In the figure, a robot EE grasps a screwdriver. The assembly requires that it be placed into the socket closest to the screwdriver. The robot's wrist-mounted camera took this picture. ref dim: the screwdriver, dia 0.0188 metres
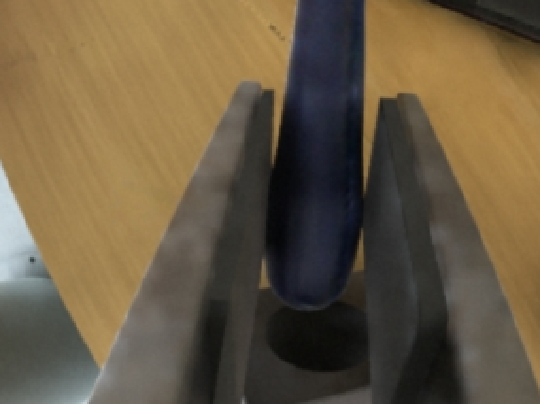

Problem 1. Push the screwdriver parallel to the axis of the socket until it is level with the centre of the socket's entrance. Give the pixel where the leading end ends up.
(305, 311)
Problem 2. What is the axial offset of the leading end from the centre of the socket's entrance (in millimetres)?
2.9 mm
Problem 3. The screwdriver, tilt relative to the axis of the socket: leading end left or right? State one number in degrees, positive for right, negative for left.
-1
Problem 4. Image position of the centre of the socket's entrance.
(322, 332)
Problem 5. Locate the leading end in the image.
(306, 300)
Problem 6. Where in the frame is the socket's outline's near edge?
(320, 372)
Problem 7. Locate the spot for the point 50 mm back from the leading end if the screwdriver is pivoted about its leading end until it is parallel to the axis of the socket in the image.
(318, 52)
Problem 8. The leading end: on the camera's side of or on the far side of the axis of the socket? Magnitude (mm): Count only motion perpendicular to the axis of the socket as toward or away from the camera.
far side, 6.5 mm
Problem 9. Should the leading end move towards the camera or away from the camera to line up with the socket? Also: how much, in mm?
towards, 6.5 mm
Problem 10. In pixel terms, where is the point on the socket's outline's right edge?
(379, 335)
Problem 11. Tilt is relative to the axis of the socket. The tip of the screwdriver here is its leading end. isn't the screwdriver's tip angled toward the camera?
yes
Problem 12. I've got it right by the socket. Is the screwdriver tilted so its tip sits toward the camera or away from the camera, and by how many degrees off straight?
Tip toward the camera, 6°
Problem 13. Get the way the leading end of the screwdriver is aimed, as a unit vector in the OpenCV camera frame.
[-0.05, 0.96, 0.28]
